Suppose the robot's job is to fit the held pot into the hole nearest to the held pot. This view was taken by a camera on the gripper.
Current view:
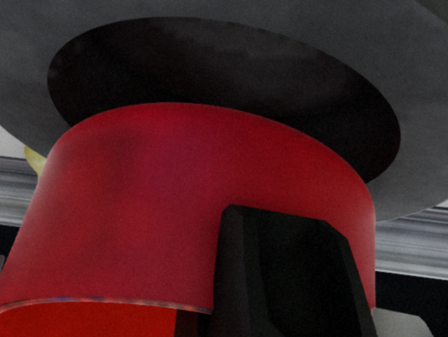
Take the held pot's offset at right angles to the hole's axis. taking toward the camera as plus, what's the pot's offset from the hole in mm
-10 mm

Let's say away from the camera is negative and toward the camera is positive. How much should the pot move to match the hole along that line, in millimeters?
+10 mm

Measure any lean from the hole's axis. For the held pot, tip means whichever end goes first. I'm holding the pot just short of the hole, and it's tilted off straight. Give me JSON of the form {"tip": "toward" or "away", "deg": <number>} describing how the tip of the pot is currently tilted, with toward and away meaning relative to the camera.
{"tip": "away", "deg": 4}

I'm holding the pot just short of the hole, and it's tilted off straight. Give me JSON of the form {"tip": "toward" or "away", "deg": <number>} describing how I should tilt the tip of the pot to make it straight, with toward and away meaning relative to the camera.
{"tip": "toward", "deg": 4}
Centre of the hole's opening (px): (223, 127)
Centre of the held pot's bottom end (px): (214, 185)
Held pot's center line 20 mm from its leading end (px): (200, 258)
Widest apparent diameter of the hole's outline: 358 px
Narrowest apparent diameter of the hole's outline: 171 px
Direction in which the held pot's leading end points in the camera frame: [0.13, -0.90, 0.41]
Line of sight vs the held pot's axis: 63°
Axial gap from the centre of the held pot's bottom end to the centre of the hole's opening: 11 mm
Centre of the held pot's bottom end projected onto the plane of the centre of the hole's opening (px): (221, 146)
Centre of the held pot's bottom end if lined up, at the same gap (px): (215, 167)
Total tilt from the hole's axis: 4°
